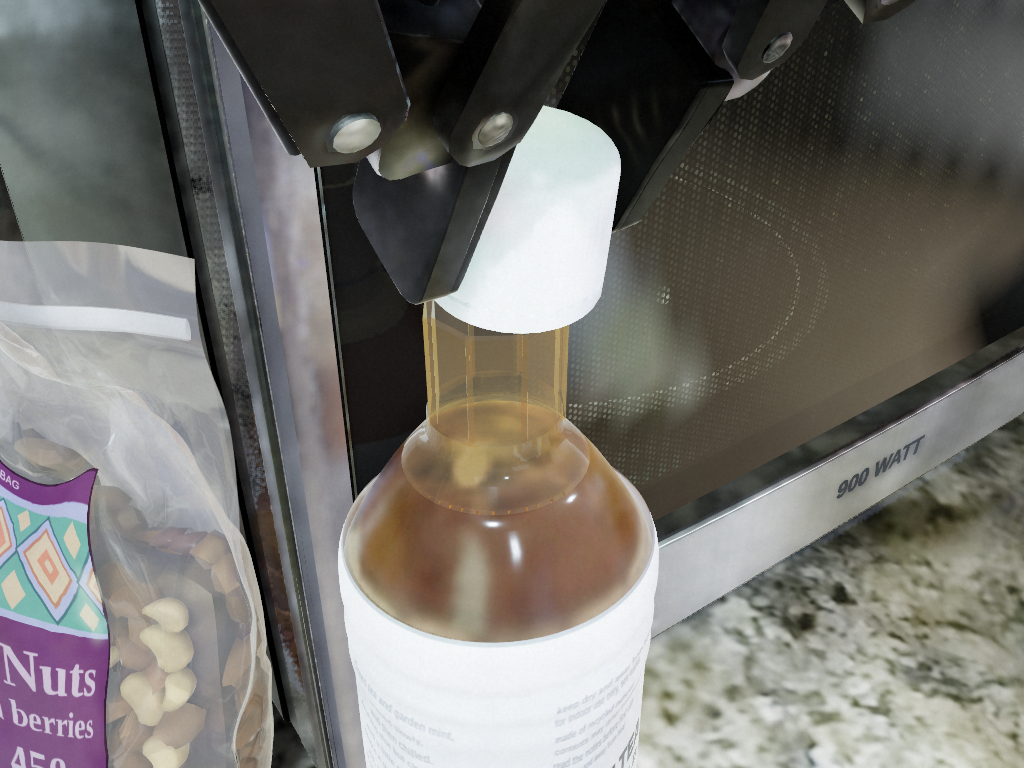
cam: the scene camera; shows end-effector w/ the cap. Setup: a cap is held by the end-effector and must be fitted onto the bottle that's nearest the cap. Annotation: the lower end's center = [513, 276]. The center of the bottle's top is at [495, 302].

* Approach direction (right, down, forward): [0.00, 0.82, 0.57]
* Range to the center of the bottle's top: 15.9 cm
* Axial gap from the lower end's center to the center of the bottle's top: 3.9 mm
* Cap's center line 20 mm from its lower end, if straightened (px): [513, 162]
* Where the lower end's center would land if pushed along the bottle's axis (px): [513, 297]
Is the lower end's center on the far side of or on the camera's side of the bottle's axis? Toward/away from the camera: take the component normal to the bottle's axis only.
Far side
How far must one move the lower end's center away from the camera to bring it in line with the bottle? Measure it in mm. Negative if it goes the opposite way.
-1.8
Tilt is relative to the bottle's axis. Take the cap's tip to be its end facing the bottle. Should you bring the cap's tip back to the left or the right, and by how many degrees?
The right, 4°
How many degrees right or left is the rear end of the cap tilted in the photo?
4° right.
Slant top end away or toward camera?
away
